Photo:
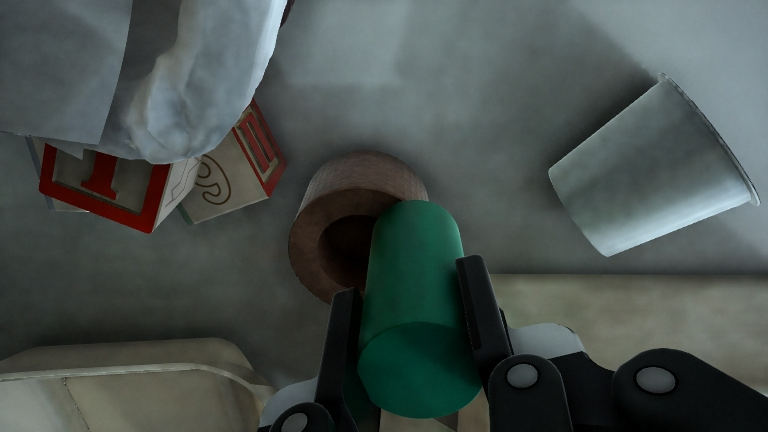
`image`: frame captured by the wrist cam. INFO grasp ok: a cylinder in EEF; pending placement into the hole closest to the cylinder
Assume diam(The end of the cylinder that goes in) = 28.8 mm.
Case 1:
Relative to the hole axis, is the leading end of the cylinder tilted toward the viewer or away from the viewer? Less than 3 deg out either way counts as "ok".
ok
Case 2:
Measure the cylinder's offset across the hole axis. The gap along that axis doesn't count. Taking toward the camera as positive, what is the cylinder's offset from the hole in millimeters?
7.0 mm
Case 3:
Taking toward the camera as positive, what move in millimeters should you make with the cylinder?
-7.0 mm
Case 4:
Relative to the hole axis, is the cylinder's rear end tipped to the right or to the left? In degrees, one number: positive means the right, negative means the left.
0
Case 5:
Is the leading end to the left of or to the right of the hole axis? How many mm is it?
Right, 17.9 mm
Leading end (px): (415, 238)
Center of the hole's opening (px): (361, 254)
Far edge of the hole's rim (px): (361, 291)
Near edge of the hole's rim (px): (361, 214)
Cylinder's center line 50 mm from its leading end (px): (421, 343)
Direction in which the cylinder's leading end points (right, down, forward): [0.03, -0.46, 0.89]
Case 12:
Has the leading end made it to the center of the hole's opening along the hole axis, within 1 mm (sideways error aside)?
Yes
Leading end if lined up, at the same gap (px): (361, 254)
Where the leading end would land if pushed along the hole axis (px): (415, 237)
